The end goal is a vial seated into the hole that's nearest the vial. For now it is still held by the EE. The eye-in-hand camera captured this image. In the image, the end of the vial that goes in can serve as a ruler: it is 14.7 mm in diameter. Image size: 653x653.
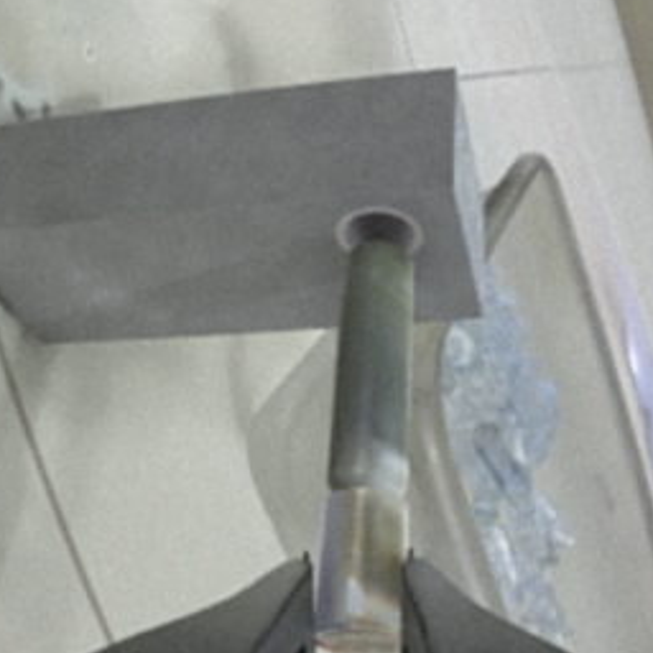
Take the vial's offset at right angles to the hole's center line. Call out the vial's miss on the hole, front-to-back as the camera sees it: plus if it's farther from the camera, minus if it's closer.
+2.0 mm
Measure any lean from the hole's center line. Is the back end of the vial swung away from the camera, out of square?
No
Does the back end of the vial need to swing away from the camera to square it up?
Yes
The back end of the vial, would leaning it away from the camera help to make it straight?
Yes
